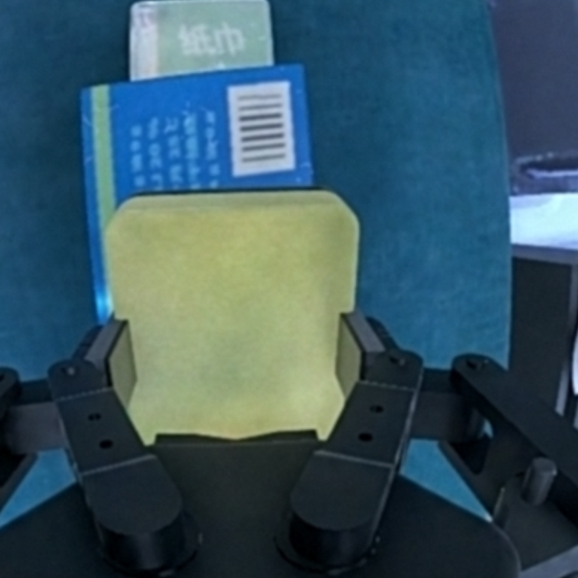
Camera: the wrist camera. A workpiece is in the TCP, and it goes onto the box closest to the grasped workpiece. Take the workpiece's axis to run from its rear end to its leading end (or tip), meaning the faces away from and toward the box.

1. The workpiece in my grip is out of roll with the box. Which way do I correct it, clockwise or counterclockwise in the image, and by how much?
Counterclockwise, by 1.9°.
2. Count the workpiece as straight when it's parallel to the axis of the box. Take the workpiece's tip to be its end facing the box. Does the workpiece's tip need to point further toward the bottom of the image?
Yes
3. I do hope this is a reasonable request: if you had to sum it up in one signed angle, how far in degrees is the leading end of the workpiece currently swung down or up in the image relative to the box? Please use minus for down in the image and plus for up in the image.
+15.8°
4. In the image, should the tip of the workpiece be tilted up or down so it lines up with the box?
down
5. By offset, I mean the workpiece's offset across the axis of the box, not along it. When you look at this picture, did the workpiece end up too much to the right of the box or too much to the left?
right
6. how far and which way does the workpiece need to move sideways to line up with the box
6.5 mm left
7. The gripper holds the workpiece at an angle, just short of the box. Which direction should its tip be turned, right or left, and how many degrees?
Left, 4.6 degrees
